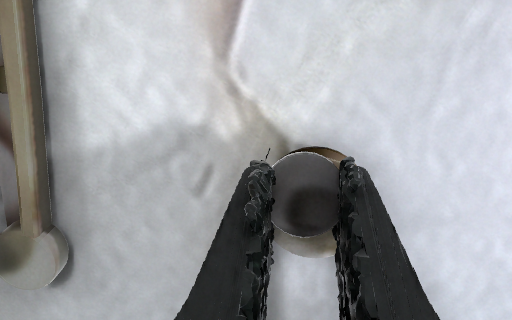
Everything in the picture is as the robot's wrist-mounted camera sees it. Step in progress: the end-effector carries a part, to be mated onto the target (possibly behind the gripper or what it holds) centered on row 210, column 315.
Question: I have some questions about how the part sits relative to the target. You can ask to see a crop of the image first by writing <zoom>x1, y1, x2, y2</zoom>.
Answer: <zoom>140, 10, 450, 320</zoom>
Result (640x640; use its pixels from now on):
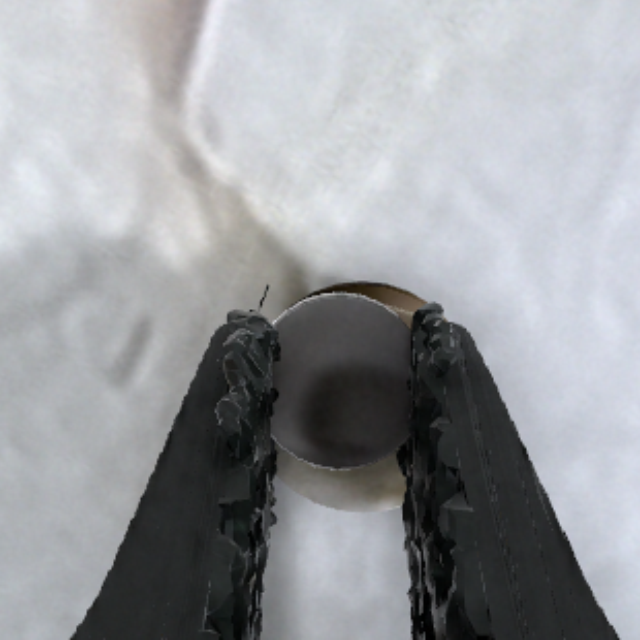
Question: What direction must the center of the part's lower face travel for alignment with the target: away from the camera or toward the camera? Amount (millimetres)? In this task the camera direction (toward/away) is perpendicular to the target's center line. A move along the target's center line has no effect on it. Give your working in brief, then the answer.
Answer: Leading end at [338, 377], target at [363, 413]
Gap along the axis ≈ 3.6 mm
Pushed straight on, it lands at [338, 364]
Its miss has a component of 50.3 px toward the camera
Scale that way ≈ 8.93 px/mm
Offset = 50.3 / 8.93 = 5.6 mm
So: away, 5.6 mm
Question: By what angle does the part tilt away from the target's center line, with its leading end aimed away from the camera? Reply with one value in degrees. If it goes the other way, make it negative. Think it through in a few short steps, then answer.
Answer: If it were straight, the part would be seen about 22° from end-on
It's seen about 8° from end-on
Its rear end leans 22 - 8 = 14° toward the camera, so its leading end points away from the camera
So: 14
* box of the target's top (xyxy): [250, 306, 477, 513]
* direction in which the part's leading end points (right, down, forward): [0.08, -0.08, 0.99]
